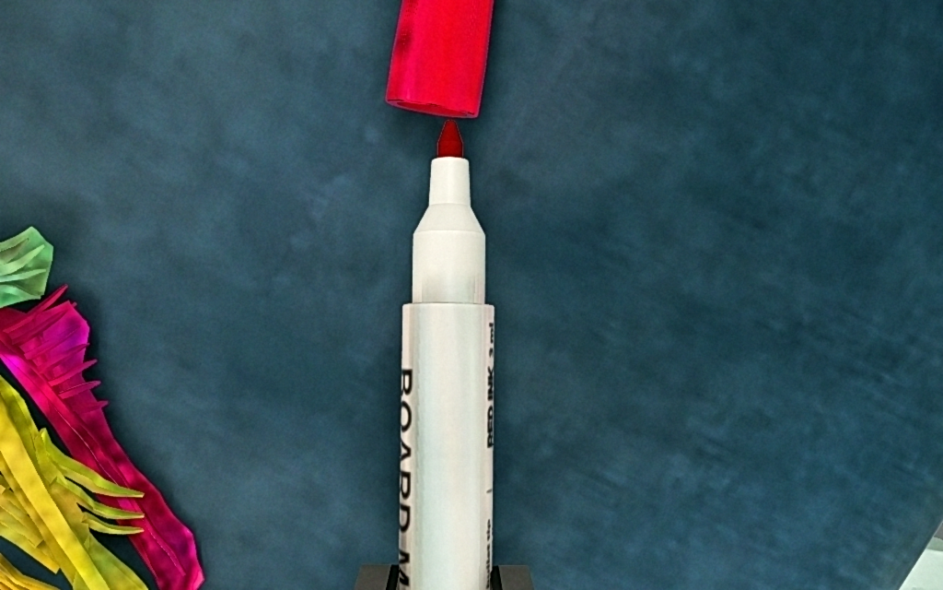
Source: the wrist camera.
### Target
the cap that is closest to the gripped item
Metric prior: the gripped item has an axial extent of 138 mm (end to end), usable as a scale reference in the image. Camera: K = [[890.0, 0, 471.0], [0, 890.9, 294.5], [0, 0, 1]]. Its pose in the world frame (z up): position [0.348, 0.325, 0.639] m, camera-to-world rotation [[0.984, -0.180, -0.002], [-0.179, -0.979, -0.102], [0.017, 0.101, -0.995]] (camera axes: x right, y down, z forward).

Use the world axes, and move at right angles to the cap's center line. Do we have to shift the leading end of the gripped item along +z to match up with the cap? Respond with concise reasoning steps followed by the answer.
Move right ≈ -3.6 mm, along [0.94, -0.33, -0.03]
Move farther from the camera ≈ 7.1 mm, along [-0.03, 0.01, -1.00]
z: -3.6 × -0.03 + 7.1 × -1.0 = -7.0 mm
So: no
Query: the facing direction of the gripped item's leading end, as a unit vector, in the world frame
[0.19, 0.97, -0.17]
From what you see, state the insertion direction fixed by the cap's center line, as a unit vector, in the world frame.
[0.33, 0.94, 0.00]
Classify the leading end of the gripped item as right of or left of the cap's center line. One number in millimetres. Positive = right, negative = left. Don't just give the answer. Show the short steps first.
Leading end at (450, 121), cap at (431, 109)
Gap along the axis ≈ 2.1 mm
Pushed straight in, it lands at (452, 108)
Its miss has a component of 20.5 px right
Scale that way ≈ 5.66 px/mm
Offset = 20.5 / 5.66 = 3.6 mm
So: 3.6
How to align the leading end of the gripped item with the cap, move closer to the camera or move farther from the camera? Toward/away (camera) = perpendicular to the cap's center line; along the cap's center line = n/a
farther
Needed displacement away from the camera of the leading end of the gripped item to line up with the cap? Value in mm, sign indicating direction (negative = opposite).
7.1
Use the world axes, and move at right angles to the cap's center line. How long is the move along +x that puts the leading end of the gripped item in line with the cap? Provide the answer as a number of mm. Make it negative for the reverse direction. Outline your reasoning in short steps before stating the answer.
Move right ≈ -3.6 mm, along [0.94, -0.33, -0.03]
Move farther from the camera ≈ 7.1 mm, along [-0.03, 0.01, -1.00]
x: -3.6 × 0.94 + 7.1 × -0.03 = -3.6 mm
So: -3.6
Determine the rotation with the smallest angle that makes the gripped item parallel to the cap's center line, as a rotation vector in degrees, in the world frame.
[9, -3, -8]
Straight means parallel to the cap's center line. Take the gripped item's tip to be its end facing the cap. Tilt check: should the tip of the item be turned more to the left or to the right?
right
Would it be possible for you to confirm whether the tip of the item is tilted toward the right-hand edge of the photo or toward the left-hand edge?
It is tilted toward the left-hand edge.
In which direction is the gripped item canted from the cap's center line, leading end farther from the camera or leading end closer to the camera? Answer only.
farther
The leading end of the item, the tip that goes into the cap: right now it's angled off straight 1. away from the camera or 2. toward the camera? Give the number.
1
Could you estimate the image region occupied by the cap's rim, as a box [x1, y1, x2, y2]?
[396, 102, 466, 116]
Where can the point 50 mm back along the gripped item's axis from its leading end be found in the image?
(447, 411)
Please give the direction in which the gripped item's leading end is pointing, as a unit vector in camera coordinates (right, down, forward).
[0.01, -1.00, 0.07]
